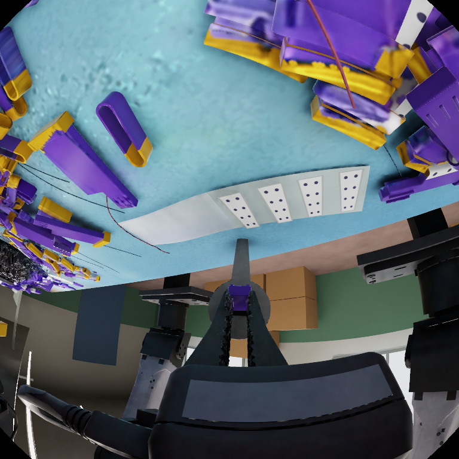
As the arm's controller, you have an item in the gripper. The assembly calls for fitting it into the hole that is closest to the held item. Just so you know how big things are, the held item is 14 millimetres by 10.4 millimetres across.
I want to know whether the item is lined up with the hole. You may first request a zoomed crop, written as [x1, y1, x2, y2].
[190, 260, 290, 360]
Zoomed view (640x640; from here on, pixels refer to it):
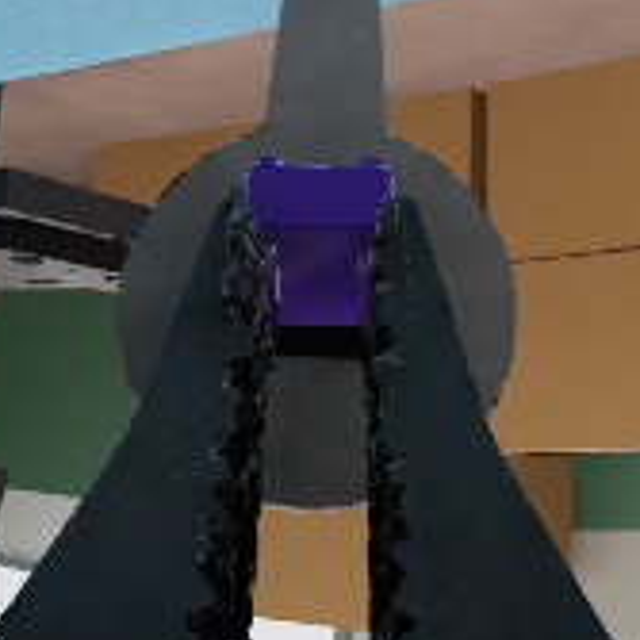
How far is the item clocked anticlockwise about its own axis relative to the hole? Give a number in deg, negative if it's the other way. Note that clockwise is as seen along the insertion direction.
1.0
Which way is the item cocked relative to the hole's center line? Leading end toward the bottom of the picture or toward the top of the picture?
down
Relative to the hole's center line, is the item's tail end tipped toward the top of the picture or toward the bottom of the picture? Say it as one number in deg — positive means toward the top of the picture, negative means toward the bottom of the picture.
17.9
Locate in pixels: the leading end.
[319, 298]
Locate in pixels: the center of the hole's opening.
[316, 313]
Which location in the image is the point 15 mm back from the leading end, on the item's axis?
[318, 236]
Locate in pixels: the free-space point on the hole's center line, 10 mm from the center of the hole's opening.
[316, 304]
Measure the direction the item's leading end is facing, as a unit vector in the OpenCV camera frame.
[0.05, 0.72, 0.69]
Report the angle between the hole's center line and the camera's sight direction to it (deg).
6.4°
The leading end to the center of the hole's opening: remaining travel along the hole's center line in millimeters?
Hard to tell from nearly end-on: about 17 to 35 mm. A side view would help.
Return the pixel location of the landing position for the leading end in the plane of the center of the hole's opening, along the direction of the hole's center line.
[320, 318]
